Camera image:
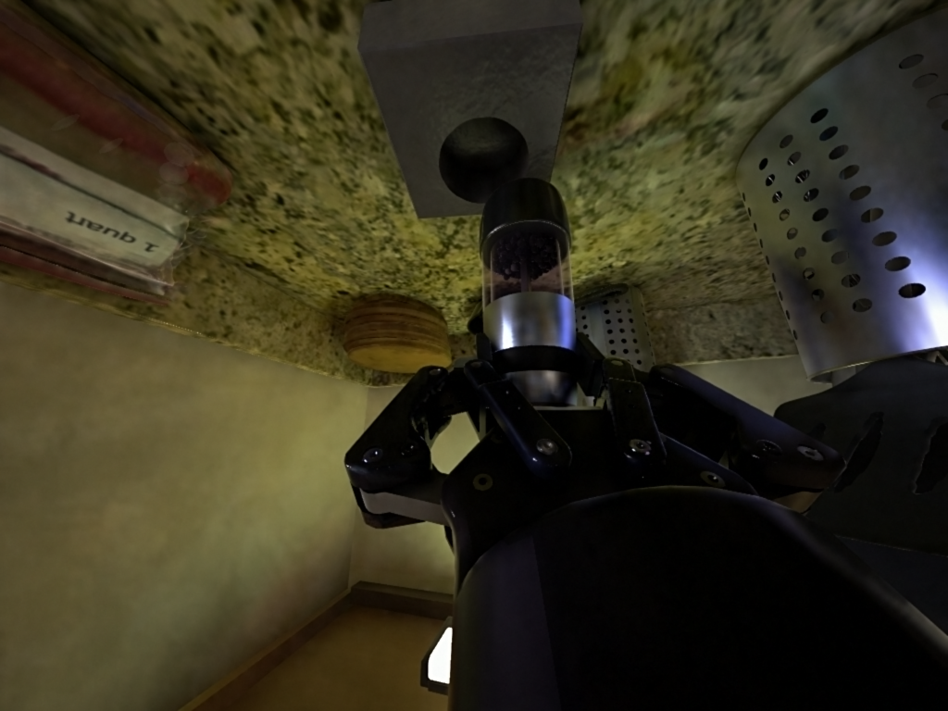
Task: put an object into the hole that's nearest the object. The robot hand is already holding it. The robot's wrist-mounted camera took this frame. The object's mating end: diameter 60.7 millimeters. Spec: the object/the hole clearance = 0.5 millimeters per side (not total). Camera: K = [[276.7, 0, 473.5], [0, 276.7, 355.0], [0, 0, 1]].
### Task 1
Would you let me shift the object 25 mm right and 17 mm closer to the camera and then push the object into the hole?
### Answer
No. That move goes the wrong way. Shift the object 25 mm left and 17 mm closer to the camera. Then guide it straight in.
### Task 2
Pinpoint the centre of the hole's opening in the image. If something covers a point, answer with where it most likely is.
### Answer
(483, 166)
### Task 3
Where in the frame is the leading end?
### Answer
(522, 210)
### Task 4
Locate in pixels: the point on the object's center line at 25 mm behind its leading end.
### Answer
(523, 240)
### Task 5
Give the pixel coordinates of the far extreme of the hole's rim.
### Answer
(488, 203)
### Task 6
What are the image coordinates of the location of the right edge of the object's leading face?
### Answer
(561, 206)
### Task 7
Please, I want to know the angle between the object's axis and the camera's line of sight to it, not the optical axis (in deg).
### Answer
46
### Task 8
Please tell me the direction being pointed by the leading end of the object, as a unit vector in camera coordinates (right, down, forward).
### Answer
[0.01, -0.96, 0.29]
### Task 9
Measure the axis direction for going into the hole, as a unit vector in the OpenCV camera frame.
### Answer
[-0.01, -0.96, 0.29]
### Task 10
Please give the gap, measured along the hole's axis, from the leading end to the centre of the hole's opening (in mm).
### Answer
25
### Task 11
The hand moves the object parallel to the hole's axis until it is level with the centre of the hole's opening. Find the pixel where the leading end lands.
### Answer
(519, 183)
